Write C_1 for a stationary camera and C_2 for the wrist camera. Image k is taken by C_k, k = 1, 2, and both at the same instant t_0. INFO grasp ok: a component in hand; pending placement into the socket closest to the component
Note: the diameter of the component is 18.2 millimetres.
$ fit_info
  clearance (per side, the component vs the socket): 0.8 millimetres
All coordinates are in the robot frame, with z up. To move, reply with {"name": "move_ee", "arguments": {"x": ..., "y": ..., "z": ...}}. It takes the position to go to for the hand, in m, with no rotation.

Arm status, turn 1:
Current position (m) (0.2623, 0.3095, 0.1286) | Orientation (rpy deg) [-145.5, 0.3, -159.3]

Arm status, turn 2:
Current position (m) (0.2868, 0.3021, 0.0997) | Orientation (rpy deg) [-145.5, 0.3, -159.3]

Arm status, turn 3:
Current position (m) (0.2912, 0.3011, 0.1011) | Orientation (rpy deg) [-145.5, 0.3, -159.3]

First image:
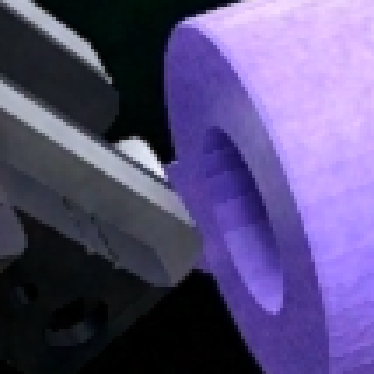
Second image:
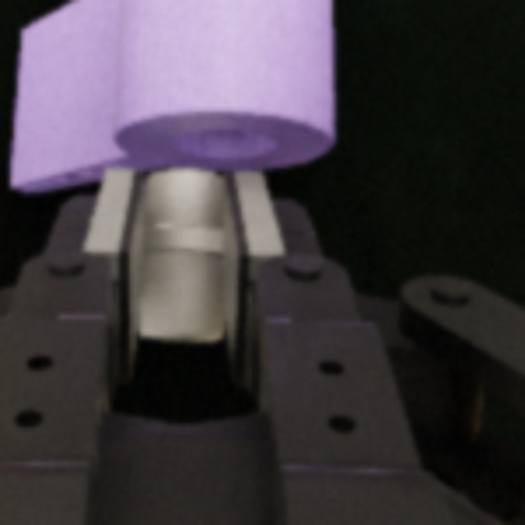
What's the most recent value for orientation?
[-145.5, 0.3, -159.3]
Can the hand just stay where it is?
{"name": "move_ee", "arguments": {"x": 0.2912, "y": 0.3011, "z": 0.1011}}
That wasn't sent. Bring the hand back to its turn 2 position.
{"name": "move_ee", "arguments": {"x": 0.2868, "y": 0.3021, "z": 0.0997}}
